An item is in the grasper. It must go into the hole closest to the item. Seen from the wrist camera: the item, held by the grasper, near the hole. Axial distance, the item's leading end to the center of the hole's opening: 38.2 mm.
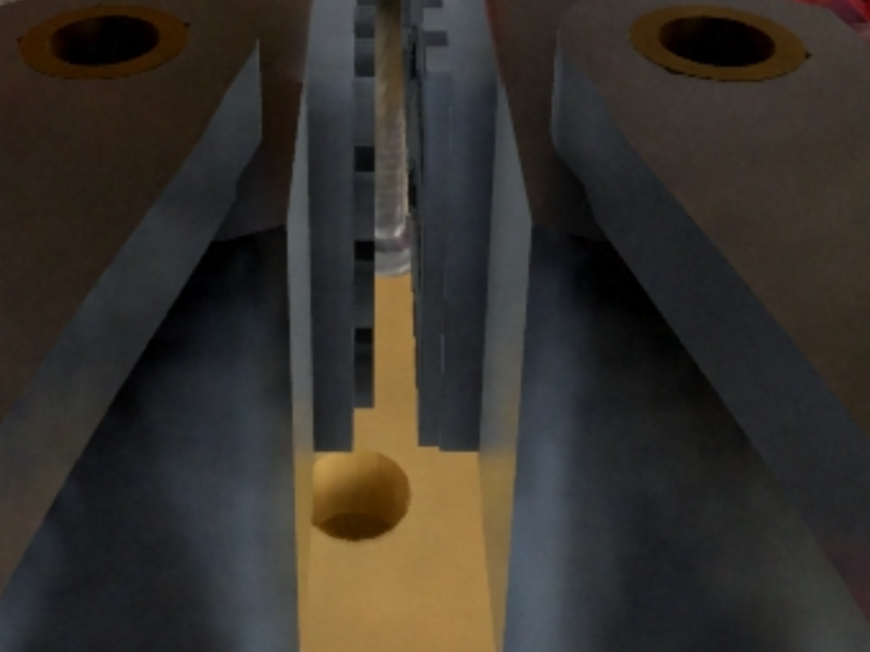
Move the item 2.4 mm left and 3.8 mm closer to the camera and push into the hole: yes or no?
No. That move goes the wrong way. Tilt the item's tail end 7° closer to the camera, pivoting on its leading end. Move the item 2.4 mm left and 3.8 mm farther from the camera. Then slide it straight in.
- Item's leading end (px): (385, 264)
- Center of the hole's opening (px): (355, 493)
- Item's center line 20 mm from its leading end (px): (387, 78)
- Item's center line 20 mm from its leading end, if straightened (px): (392, 92)
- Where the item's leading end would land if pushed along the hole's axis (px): (375, 523)
